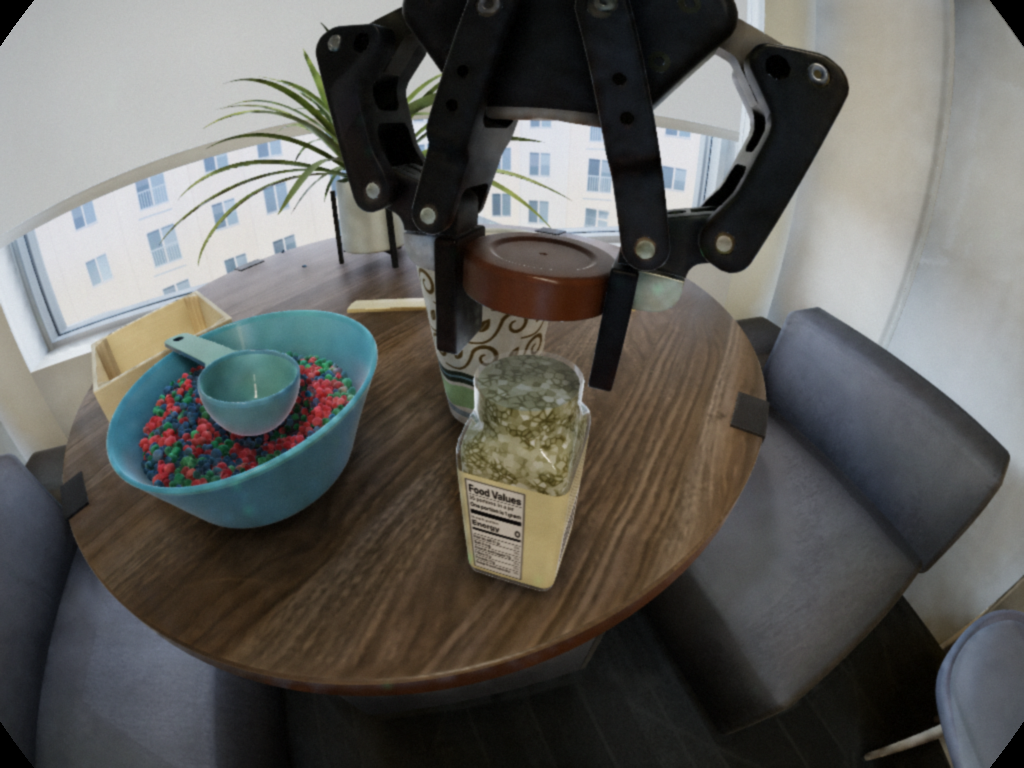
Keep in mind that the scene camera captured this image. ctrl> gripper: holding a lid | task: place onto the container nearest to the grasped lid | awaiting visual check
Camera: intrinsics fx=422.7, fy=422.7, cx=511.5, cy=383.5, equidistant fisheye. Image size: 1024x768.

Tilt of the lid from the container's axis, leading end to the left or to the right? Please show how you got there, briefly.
Leading end at (538, 288)
10 mm back along its center line: (542, 256)
If it were straight, that would be at (539, 256)
The difference has a component of 2.9 px to the right
At about 3.48 px/mm, that's 2.9 / 3.48 = 0.8 mm
Its back end leans asin(0.8 / 10) = 5° that way, so its leading end points to the left
So: Left

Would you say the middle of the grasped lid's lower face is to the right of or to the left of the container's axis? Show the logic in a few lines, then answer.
Leading end at (538, 288), container at (529, 376)
Gap along the axis ≈ 31.1 mm
Pushed straight on, it lands at (535, 375)
Its miss has a component of 5.9 px to the right
Scale that way ≈ 3.01 px/mm
Offset = 5.9 / 3.01 = 2.0 mm
So: Right
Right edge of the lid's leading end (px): (612, 297)
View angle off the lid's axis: 68°
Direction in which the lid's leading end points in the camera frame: [-0.09, 0.81, 0.58]
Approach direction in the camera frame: [-0.01, 0.82, 0.57]
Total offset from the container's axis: 2.1 mm
